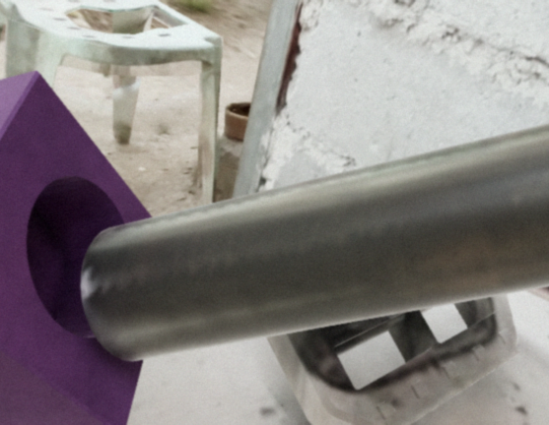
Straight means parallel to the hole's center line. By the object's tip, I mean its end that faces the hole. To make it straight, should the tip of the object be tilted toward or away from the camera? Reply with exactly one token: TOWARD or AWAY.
TOWARD
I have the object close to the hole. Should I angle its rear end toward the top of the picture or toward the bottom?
Bottom
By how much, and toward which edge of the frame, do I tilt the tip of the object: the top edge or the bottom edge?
1.9° toward the top edge
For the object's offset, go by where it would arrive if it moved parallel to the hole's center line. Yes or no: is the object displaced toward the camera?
No
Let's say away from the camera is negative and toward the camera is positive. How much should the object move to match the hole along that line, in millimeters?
+6 mm
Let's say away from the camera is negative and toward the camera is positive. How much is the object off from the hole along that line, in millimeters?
-6 mm
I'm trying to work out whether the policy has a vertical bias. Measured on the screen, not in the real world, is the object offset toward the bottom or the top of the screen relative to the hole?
Bottom
